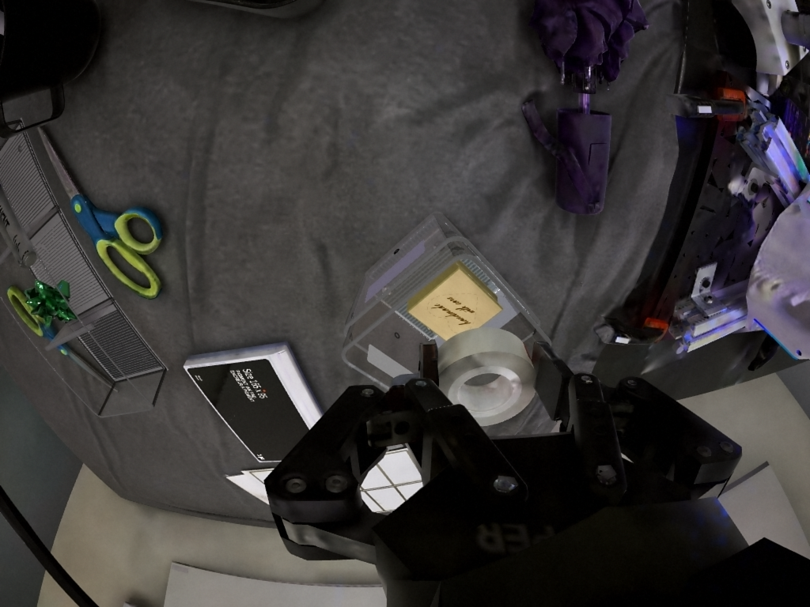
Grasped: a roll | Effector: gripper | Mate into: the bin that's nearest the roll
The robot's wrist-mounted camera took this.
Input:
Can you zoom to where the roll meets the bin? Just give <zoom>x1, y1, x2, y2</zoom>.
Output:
<zoom>280, 90, 740, 550</zoom>
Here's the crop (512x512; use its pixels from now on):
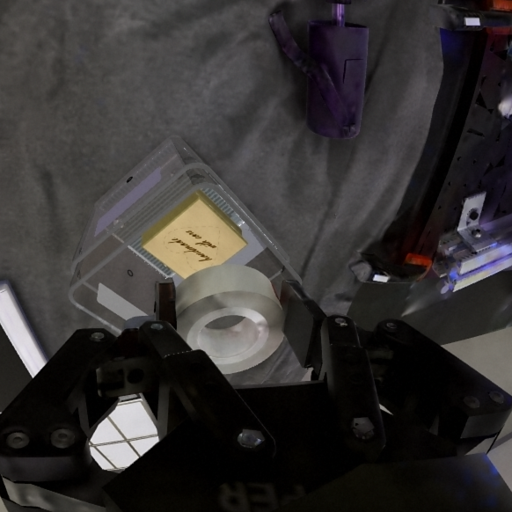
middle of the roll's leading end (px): (222, 308)
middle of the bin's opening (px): (191, 292)
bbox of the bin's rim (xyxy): [66, 181, 302, 365]
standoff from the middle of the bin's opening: 25.9 mm
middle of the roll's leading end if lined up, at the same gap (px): (200, 328)
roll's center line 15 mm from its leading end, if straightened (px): (229, 332)

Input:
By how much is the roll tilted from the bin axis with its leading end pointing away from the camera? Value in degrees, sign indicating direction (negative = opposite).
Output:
5

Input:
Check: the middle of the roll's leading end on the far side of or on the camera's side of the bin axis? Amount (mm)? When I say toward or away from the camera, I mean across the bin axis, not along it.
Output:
camera's side, 9.7 mm

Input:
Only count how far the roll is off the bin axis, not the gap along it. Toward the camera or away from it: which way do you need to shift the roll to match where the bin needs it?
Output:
Away
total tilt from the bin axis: 6°
